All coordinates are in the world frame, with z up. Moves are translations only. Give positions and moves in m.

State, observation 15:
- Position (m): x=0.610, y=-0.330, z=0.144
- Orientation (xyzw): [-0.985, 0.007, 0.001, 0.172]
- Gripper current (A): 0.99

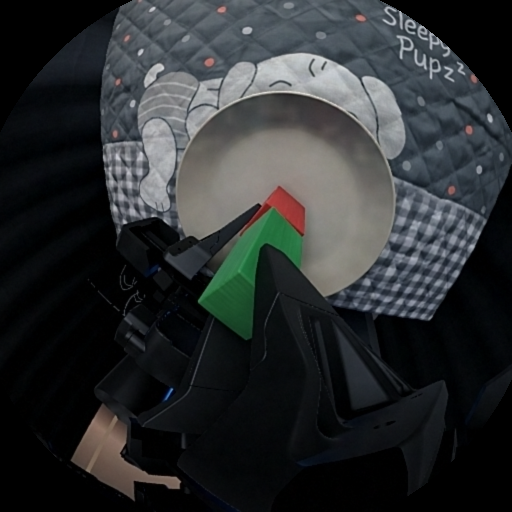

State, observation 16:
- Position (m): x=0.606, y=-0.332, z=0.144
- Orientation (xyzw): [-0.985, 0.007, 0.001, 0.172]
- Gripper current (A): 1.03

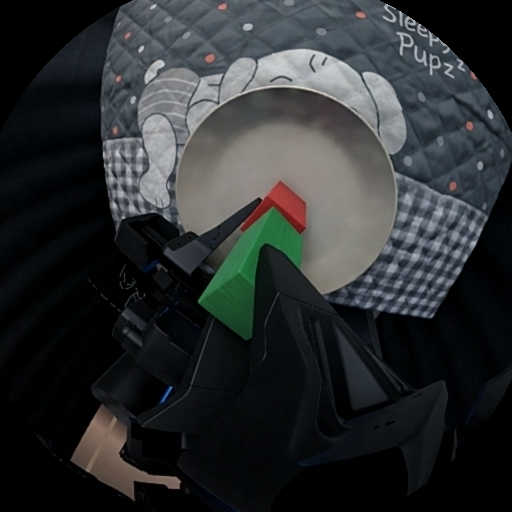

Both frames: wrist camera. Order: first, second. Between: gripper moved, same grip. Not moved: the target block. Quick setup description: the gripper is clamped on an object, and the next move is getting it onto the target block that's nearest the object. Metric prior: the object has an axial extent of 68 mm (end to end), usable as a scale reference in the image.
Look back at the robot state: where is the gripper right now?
x=0.606, y=-0.332, z=0.144

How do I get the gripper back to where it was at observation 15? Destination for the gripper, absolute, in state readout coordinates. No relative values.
x=0.610, y=-0.330, z=0.144
